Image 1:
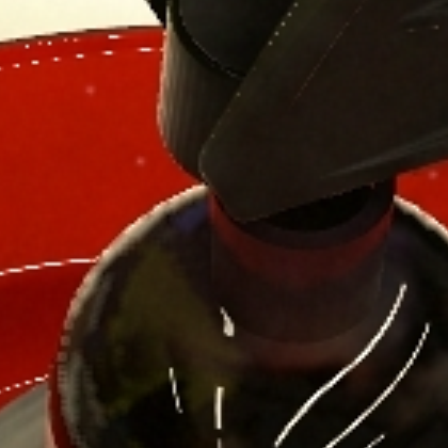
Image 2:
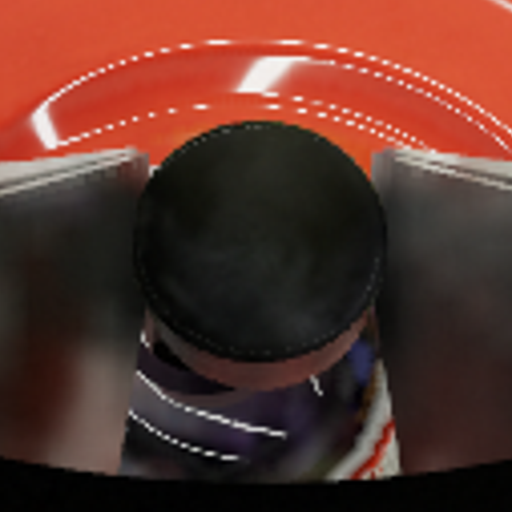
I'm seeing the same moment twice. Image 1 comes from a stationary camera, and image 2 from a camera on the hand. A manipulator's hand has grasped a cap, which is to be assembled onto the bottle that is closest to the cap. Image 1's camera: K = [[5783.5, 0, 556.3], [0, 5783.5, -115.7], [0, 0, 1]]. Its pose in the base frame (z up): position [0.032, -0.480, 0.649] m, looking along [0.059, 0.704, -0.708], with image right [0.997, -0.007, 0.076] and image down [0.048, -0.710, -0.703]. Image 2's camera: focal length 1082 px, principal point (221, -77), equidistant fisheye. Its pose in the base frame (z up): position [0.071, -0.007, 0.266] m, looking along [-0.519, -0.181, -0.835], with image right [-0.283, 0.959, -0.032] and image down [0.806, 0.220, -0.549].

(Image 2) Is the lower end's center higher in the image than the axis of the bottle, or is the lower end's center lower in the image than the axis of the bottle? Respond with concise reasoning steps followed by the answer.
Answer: Lower end at (260, 280), bottle at (201, 306)
Gap along the axis ≈ 3.1 mm
Pushed straight on, it lands at (260, 286)
Its miss has a component of 19.4 px up in the image
Scale that way ≈ 7.95 px/mm
Offset = 19.4 / 7.95 = 2.4 mm
Answer: Higher
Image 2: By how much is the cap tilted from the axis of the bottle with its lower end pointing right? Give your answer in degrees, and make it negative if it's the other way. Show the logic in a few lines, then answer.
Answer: Lower end at (260, 280)
20 mm back along its center line: (260, 234)
If it were straight, that would be at (260, 231)
The difference has a component of 0.6 px right
At about 9.95 px/mm, that's 0.6 / 9.95 = 0.1 mm
Its back end leans asin(0.1 / 20) = 0° that way
Answer: 0
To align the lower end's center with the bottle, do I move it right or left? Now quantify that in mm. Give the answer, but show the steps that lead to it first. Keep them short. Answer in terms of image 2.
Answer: Lower end at (260, 280), bottle at (201, 306)
Gap along the axis ≈ 3.1 mm
Pushed straight on, it lands at (260, 286)
Its miss has a component of 58.2 px right
Scale that way ≈ 8.34 px/mm
Offset = 58.2 / 8.34 = 7.0 mm
Answer: Left, 7.0 mm
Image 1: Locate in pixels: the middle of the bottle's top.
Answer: (303, 178)
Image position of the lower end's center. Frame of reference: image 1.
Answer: (269, 121)
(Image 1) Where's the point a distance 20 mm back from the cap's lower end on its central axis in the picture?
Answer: (279, 5)
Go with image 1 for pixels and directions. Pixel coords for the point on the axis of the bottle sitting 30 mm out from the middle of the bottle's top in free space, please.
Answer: (315, 4)
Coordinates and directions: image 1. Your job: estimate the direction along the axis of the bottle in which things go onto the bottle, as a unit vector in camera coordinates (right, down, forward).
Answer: [-0.08, 0.70, 0.71]
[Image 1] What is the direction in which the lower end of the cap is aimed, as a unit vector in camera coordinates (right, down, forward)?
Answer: [-0.09, 0.71, 0.70]
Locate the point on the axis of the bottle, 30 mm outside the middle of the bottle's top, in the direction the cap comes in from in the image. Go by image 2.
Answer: (186, 235)
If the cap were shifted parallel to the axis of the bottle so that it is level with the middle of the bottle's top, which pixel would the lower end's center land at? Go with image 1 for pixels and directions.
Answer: (268, 139)
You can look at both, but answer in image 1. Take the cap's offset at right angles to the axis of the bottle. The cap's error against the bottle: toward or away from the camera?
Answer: Away
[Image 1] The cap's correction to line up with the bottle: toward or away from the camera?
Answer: Toward
